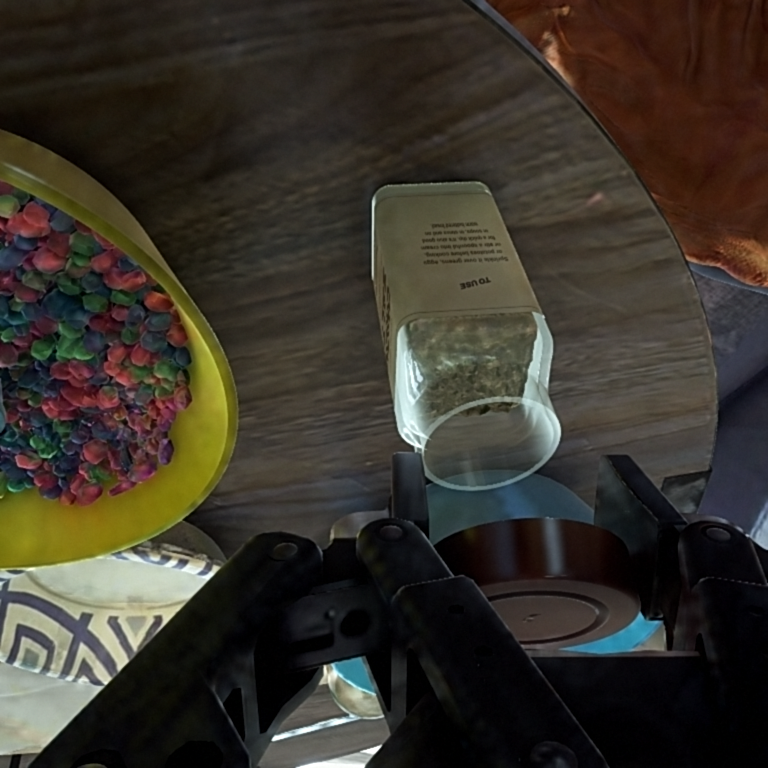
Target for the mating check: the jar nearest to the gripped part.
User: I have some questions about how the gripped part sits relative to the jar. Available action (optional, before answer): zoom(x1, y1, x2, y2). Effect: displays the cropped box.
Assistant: zoom(350, 270, 720, 640)
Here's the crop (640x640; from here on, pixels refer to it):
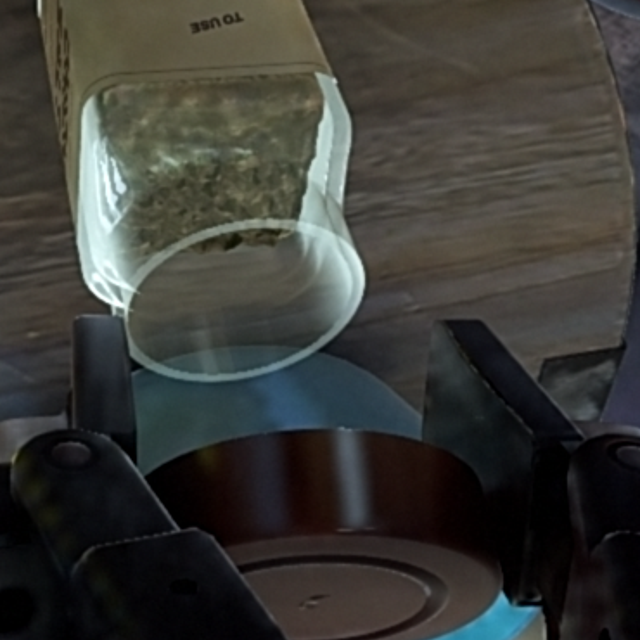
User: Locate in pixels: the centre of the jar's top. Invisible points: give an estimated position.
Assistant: (239,306)
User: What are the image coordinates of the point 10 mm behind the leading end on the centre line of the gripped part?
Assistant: (308,586)
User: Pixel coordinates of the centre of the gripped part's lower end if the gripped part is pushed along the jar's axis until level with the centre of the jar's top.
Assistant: (235,281)
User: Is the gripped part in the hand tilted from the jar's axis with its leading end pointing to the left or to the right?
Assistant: Right
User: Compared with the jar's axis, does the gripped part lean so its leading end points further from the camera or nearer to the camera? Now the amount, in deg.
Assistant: 4 deg nearer
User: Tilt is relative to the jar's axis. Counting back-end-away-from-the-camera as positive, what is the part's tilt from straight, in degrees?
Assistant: 4 degrees
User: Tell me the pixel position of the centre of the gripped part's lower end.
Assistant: (299,507)
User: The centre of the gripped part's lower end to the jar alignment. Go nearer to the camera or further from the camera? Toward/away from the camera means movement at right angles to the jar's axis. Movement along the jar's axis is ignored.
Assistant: Further
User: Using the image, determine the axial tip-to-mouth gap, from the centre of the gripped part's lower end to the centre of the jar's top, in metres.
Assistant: 0.0377
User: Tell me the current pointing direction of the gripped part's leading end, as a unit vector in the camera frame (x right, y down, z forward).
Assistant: [0.01, -0.79, 0.62]
